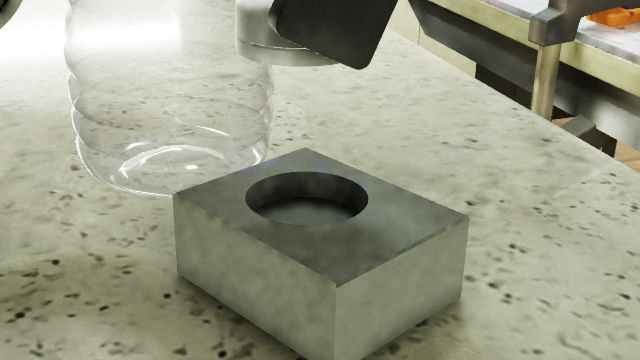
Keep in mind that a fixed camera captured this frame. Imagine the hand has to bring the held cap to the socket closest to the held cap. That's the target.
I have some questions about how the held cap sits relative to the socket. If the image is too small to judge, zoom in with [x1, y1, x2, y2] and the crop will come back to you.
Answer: [150, 0, 480, 330]
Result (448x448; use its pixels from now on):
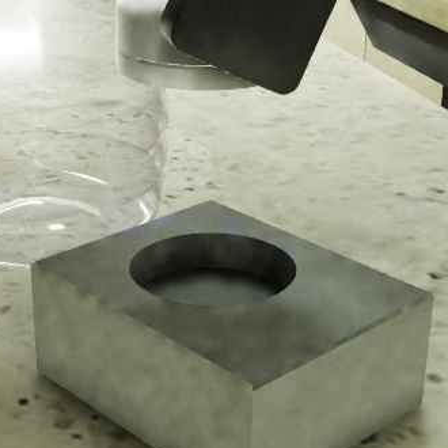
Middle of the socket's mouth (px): (213, 266)
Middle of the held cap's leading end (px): (205, 68)
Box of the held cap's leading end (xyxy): [116, 46, 294, 94]
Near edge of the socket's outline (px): (212, 306)
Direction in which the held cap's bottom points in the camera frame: [-0.02, 0.91, 0.42]
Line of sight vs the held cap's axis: 74 degrees
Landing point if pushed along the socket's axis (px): (203, 269)
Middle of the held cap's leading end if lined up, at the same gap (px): (216, 66)
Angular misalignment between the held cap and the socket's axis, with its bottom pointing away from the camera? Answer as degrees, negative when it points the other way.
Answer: 0
